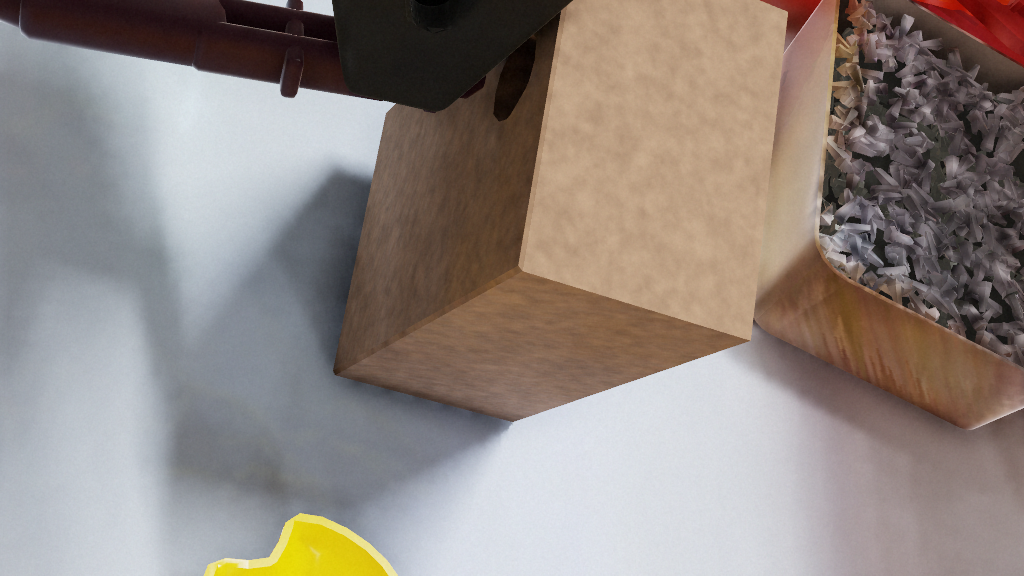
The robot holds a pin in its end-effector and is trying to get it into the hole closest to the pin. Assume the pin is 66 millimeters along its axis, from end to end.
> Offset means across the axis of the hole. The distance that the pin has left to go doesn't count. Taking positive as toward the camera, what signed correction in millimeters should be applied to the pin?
+5.0 mm

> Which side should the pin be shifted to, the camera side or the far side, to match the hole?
The camera side, 5.0 mm.

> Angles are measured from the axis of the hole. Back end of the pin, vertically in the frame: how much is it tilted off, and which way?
9°, down

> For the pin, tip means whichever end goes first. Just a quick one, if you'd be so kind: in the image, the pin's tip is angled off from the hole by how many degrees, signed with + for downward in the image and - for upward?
-9°

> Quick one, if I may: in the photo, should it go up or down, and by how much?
Up, 1.8 mm

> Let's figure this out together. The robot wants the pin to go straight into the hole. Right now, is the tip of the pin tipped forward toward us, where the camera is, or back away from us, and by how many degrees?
Forward toward us, 4 degrees.
